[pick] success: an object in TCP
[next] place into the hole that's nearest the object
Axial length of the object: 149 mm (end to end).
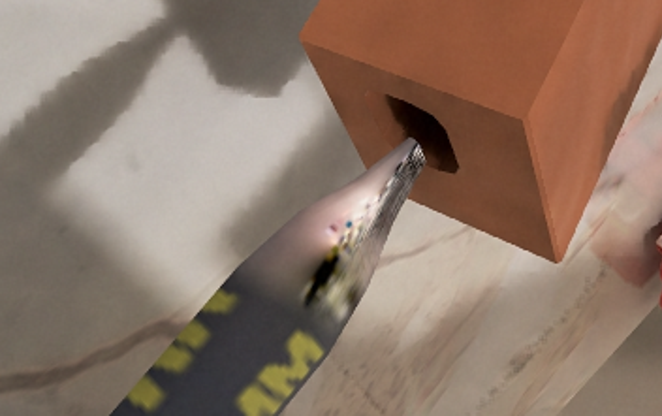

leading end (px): (417, 149)
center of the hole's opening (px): (412, 133)
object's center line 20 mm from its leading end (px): (274, 320)
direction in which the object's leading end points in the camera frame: [0.67, -0.69, 0.26]
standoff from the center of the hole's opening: 4.1 mm
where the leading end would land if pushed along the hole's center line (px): (437, 113)
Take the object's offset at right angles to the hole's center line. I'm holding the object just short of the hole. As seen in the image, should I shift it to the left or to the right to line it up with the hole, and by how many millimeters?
To the left, 1.2 mm
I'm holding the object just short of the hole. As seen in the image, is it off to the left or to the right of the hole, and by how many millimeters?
To the right, 1.2 mm
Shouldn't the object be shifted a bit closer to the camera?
No
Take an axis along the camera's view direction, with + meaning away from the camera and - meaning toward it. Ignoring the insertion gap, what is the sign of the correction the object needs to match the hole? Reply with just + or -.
+
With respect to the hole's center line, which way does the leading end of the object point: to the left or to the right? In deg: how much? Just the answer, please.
right, 11.2 degrees
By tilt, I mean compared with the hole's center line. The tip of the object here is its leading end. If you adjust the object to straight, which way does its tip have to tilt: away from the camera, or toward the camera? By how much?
Away from the camera, 4.2 degrees
